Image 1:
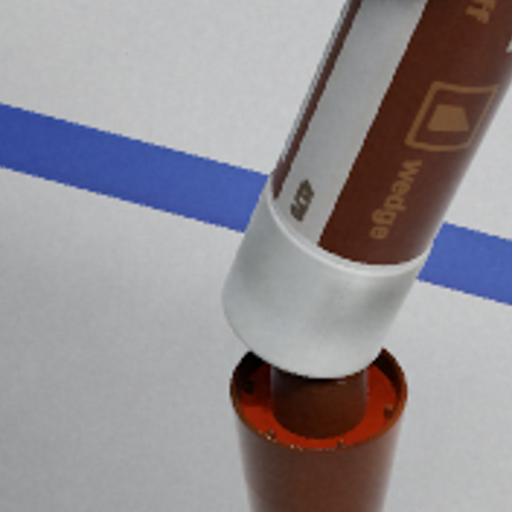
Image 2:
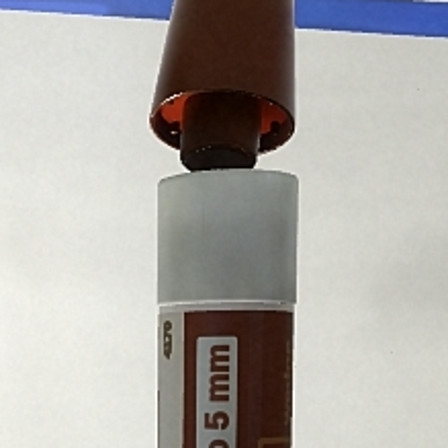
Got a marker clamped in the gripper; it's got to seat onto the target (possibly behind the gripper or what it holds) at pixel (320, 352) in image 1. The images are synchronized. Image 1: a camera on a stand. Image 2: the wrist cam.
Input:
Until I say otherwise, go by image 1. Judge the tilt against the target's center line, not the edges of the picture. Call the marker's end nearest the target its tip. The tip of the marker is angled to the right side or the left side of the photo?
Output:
It is angled to the left side.
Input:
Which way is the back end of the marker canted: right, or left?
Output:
It's canted right.
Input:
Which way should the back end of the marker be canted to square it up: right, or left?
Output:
It should be canted left.
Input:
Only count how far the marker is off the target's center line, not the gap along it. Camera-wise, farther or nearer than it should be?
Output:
Farther
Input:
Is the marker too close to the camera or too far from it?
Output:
Too far
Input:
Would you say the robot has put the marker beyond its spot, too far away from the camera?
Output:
Yes
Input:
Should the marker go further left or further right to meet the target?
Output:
right
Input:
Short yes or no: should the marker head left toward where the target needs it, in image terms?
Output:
No
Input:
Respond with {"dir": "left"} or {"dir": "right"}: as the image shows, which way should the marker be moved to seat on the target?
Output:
{"dir": "right"}
